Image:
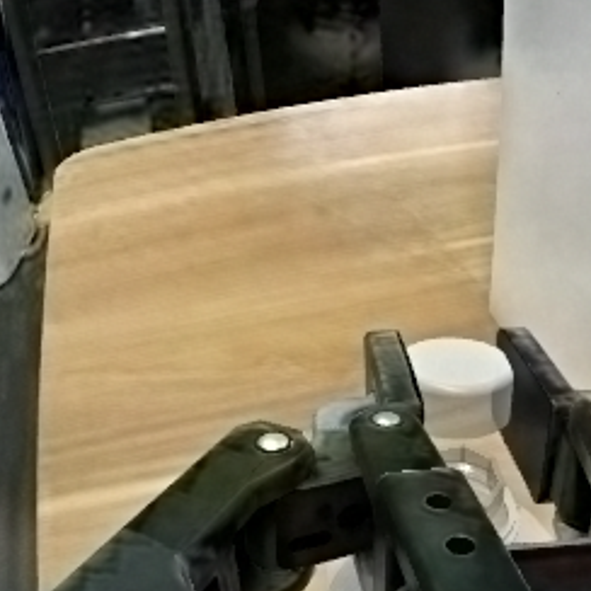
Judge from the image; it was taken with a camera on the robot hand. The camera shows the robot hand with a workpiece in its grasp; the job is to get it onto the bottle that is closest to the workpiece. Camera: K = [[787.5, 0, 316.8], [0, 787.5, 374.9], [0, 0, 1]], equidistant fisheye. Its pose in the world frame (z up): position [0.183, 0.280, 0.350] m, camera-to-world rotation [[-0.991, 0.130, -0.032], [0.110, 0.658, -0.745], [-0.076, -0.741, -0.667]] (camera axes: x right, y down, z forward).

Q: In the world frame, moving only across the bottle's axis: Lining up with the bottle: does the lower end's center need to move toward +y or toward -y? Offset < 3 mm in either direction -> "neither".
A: +y
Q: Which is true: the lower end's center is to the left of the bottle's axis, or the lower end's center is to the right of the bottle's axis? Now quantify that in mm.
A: Left, 2.1 mm
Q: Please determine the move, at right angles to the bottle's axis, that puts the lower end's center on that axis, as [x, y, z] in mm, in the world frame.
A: [1.1, 11.4, 0.0]
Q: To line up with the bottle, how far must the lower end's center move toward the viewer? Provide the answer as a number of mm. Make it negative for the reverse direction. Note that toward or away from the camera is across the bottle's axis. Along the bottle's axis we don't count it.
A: 11.3
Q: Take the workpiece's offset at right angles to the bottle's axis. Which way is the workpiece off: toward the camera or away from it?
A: Away from the camera, 11.3 mm.
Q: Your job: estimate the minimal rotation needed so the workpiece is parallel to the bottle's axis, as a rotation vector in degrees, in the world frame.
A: [-15, 4, 0]
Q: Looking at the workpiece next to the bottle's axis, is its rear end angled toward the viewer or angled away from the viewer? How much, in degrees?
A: Away, 15.3°
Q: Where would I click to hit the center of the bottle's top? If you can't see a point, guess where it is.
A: [457, 476]
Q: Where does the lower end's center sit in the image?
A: [452, 408]
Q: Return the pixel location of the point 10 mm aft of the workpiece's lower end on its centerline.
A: [455, 366]
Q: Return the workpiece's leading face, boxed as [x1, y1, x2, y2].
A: [393, 381, 511, 439]
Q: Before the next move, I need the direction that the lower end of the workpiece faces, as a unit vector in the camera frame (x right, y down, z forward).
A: [0.03, 0.89, 0.45]
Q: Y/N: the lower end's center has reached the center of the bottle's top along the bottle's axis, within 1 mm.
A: No
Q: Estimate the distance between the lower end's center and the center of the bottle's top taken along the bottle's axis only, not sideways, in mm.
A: 8.9 mm
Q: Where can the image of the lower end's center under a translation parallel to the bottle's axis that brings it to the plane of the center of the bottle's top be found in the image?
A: [450, 437]
